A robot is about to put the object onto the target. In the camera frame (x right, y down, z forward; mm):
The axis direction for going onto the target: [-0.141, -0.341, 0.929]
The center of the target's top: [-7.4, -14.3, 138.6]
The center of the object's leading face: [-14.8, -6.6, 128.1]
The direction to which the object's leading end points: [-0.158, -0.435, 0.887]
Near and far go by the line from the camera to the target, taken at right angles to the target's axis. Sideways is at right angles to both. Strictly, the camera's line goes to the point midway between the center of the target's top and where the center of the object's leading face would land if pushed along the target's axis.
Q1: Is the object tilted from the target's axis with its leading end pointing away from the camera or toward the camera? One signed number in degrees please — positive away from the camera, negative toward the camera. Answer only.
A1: -6

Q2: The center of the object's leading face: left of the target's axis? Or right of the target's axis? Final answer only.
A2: left

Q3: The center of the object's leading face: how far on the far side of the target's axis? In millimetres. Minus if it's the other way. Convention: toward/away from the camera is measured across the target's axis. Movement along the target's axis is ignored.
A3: 1.7
